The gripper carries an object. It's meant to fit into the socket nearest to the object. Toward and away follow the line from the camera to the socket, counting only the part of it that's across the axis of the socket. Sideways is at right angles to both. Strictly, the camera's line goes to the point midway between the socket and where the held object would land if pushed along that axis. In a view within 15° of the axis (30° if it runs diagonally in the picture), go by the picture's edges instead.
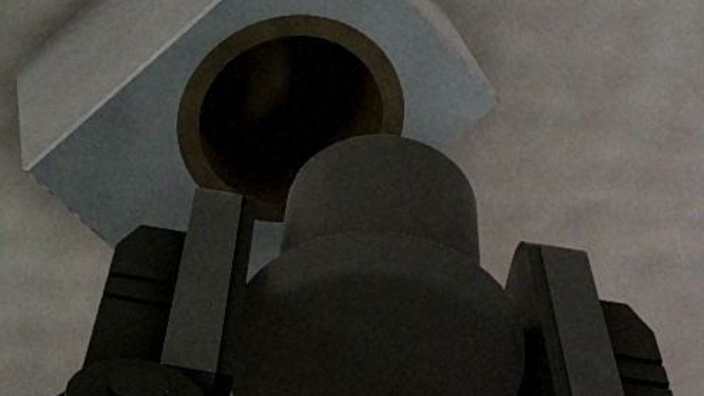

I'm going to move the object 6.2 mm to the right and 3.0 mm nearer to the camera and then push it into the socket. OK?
No. That move goes the wrong way. Swing the object's rear end 16° to the right and 6° nearer to the camera, pivoting on its leading end. Shift the object 6.2 mm to the left and 3.0 mm nearer to the camera. Then slide it straight in.
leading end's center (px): (381, 202)
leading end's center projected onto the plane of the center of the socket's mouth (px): (346, 122)
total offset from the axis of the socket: 6.9 mm
